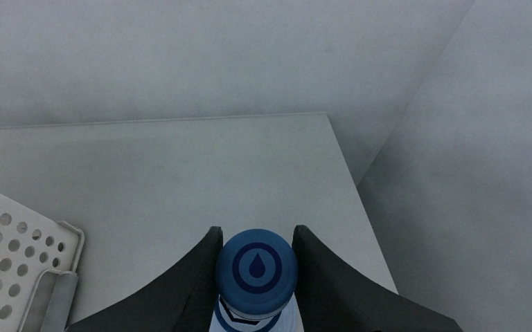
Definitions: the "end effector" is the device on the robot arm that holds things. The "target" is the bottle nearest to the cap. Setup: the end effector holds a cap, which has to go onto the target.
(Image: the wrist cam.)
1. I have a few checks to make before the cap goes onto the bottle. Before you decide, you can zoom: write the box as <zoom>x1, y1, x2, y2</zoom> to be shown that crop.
<zoom>150, 172, 310, 332</zoom>
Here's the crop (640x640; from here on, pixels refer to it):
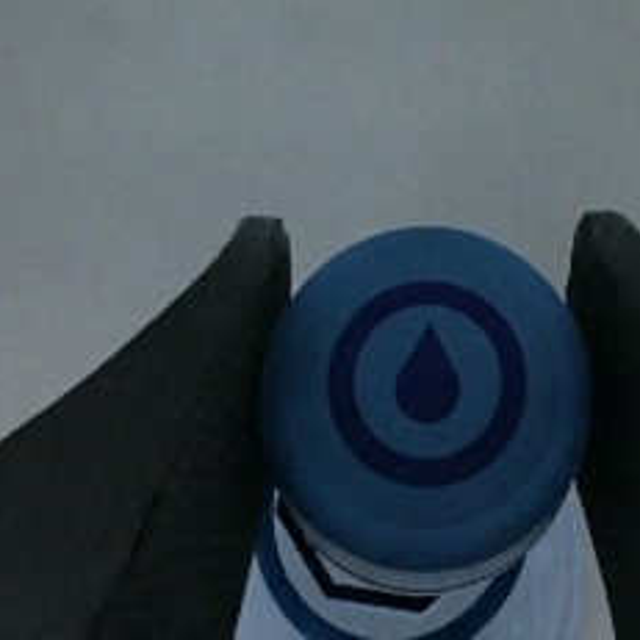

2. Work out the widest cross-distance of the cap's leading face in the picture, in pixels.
330

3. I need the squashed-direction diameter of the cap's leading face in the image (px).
308

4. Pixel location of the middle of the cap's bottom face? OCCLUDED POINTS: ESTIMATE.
[424, 416]

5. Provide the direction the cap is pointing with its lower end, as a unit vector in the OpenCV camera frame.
[-0.05, 0.61, 0.79]

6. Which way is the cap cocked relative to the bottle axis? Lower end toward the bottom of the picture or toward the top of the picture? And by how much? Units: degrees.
0.6° down

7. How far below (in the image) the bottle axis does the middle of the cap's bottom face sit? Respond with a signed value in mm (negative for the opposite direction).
-4

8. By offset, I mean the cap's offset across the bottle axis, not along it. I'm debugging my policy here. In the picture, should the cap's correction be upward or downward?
Downward

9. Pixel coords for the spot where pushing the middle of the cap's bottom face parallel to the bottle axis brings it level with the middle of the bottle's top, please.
[422, 440]

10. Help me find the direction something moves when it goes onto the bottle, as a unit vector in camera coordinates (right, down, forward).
[-0.05, 0.60, 0.80]

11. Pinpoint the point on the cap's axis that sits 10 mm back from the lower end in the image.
[426, 388]

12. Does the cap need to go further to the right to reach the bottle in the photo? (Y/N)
N

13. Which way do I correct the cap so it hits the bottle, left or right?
left

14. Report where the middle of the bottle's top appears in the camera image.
[393, 476]

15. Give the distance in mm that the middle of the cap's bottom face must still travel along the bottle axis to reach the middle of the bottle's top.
Can't tell exactly when looking along the axis: about 3 to 16 mm. A side view would help.

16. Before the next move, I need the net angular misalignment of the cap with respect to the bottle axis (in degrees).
0.6
